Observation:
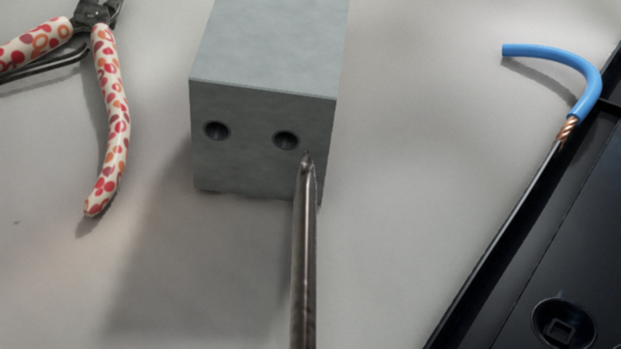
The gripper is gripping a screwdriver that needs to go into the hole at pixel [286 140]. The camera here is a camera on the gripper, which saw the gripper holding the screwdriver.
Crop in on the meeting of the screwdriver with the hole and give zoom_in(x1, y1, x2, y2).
zoom_in(200, 50, 400, 250)
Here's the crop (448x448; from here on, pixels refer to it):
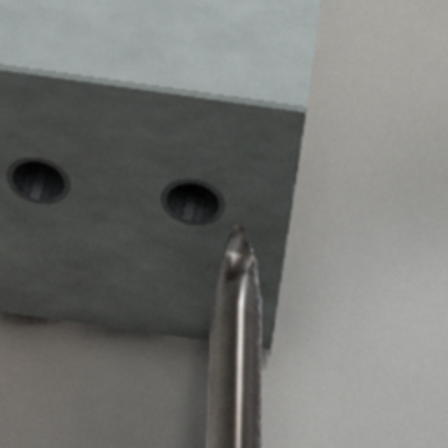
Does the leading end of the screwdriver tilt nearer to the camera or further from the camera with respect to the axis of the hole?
Further
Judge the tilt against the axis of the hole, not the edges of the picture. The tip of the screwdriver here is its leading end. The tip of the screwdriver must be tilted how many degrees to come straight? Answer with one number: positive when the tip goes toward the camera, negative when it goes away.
+5°
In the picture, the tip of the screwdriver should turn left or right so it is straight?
right
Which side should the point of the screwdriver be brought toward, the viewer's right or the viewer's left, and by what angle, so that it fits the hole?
The viewer's right, 5°
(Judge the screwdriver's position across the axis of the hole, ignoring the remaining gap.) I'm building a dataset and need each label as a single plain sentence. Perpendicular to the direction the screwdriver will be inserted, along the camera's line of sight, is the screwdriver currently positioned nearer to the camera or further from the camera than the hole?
It is positioned nearer to the camera.
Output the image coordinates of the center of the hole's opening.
[192, 202]
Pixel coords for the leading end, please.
[238, 229]
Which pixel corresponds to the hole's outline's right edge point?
[219, 207]
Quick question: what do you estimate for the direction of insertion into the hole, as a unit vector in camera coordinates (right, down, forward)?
[0.11, -0.73, 0.67]
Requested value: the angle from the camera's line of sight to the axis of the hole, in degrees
45°
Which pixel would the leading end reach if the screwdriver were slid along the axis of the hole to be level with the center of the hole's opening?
[249, 158]
